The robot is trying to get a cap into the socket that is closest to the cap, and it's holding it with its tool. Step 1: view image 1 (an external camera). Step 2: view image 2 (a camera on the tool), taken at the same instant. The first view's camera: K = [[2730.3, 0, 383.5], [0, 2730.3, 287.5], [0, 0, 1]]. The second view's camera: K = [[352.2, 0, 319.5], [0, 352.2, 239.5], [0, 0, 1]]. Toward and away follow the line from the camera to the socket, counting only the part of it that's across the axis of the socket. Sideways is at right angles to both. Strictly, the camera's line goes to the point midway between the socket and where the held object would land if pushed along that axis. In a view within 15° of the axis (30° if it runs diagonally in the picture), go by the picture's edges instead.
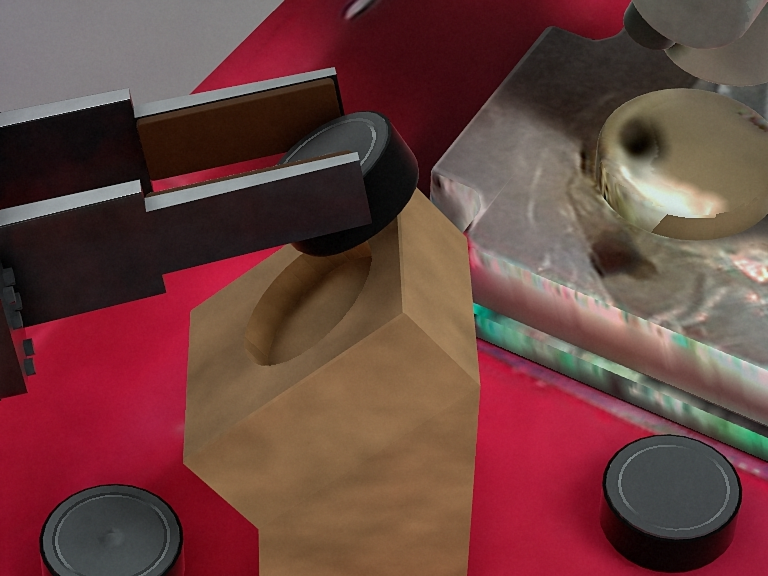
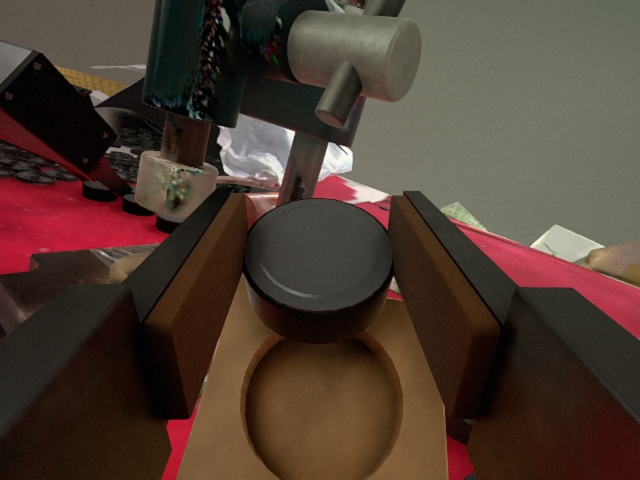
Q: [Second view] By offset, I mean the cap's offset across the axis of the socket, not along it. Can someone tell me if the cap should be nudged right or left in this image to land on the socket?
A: It should be nudged right.
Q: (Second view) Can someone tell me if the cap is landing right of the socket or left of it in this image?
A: It's landing left of it.
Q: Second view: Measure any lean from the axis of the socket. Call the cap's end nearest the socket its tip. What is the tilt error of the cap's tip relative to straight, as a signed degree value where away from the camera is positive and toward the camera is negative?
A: -8°
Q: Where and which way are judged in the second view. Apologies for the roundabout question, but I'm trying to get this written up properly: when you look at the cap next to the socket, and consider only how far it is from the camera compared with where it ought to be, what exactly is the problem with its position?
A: It's too far from the camera
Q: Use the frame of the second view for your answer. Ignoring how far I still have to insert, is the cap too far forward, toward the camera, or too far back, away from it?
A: It's too far back.
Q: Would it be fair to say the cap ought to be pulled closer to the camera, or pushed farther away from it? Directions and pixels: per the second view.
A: pulled
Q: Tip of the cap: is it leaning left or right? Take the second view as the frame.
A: Right.
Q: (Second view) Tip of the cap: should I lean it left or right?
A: Left.
